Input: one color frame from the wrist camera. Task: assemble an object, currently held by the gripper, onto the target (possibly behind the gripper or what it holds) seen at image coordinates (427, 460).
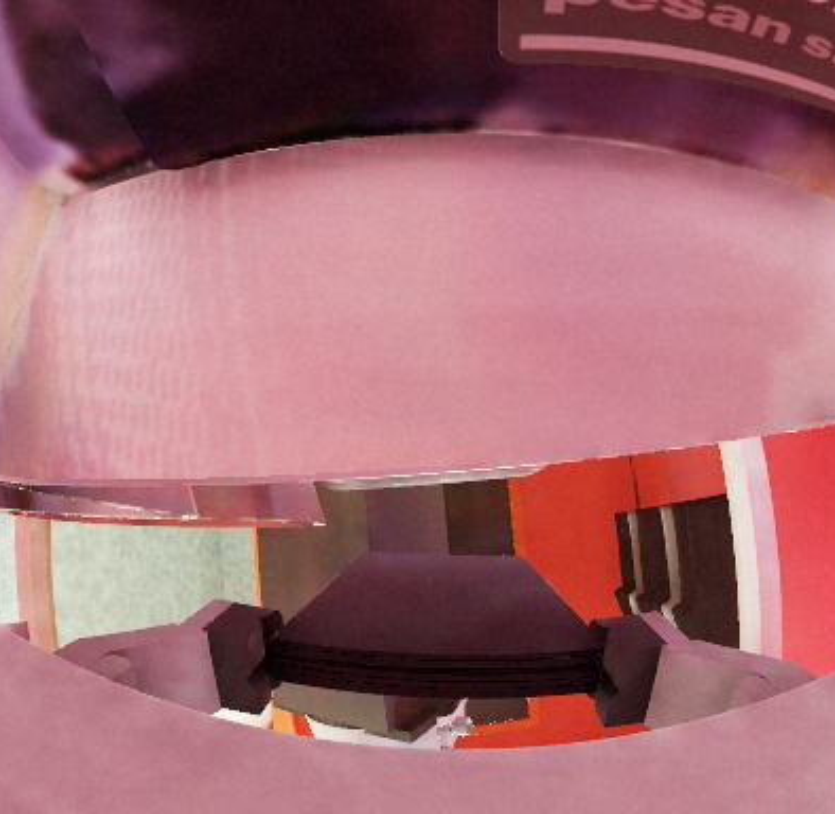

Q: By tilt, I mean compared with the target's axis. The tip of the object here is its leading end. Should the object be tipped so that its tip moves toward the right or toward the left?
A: Its tip should move toward the left.
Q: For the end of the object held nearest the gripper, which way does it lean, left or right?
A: left
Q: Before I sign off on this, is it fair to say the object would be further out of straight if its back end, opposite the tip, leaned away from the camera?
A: Yes
